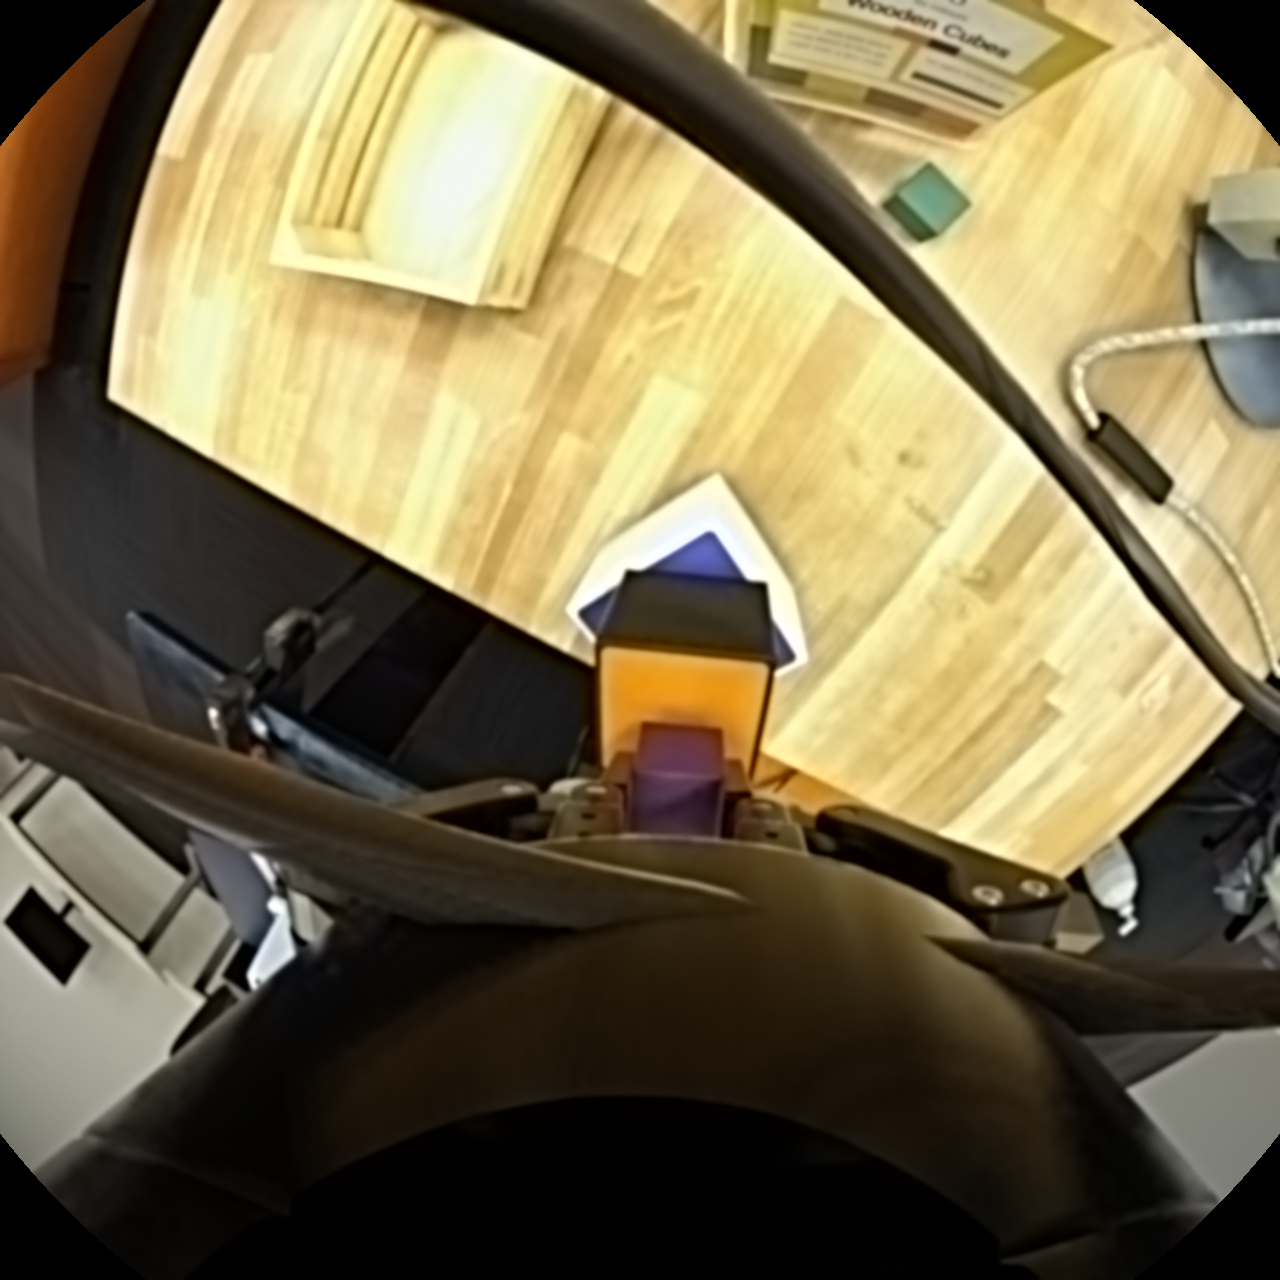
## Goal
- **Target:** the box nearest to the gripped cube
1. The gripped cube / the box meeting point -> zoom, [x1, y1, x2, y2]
[570, 570, 940, 940]
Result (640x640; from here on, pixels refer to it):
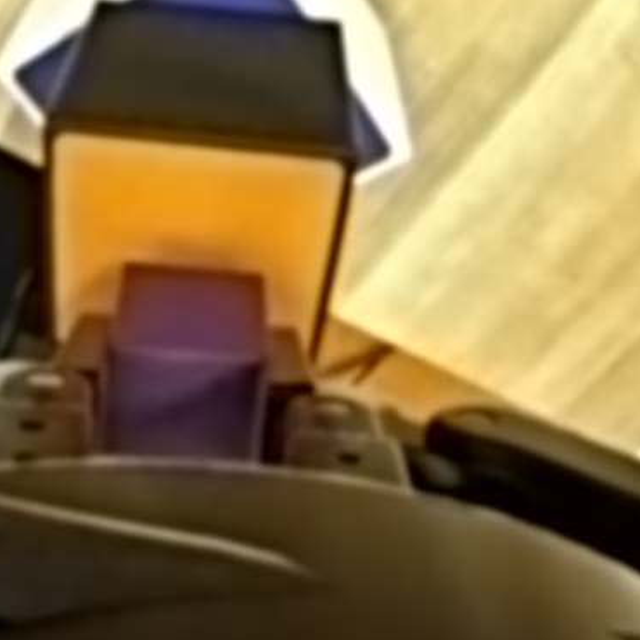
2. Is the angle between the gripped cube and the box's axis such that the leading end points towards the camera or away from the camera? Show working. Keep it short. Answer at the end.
If it were straight, the gripped cube would be seen about 43° from end-on
It's seen about 37° from end-on
Its rear end leans 43 - 37 = 6° towards the camera, so its leading end points away from the camera
So: away
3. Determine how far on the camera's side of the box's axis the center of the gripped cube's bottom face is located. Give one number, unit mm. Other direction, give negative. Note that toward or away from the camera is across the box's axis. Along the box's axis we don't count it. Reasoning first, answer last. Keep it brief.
Leading end at (186, 321), box at (189, 262)
Gap along the axis ≈ 5.9 mm
Pushed straight on, it lands at (189, 300)
Its miss has a component of 37.4 px away from the camera
Scale that way ≈ 4.16 px/mm
Offset = 37.4 / 4.16 = 9.0 mm
So: -9.0
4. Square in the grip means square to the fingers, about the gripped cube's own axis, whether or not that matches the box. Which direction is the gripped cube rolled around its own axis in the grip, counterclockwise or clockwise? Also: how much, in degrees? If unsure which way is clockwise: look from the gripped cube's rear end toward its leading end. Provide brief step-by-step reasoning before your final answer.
Across its leading end, its midline runs from (117, 315) to (255, 328)
Square in the fingers, that would run from (117, 317) to (255, 326)
So it's rolled about 2° clockwise
So: clockwise, 2°
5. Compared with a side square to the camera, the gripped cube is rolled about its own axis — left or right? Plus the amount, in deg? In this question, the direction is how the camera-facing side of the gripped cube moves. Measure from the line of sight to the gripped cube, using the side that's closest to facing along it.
right, 4°
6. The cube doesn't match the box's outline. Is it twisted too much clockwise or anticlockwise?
clockwise
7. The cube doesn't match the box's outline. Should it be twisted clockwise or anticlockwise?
anticlockwise
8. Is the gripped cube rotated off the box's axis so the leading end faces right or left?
left
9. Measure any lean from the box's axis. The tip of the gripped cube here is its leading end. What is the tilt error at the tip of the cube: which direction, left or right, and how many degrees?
Left, 3°
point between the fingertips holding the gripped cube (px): (183, 384)
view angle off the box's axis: 39°
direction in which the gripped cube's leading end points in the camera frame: [0.08, -0.42, 0.91]
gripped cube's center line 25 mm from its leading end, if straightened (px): (171, 424)
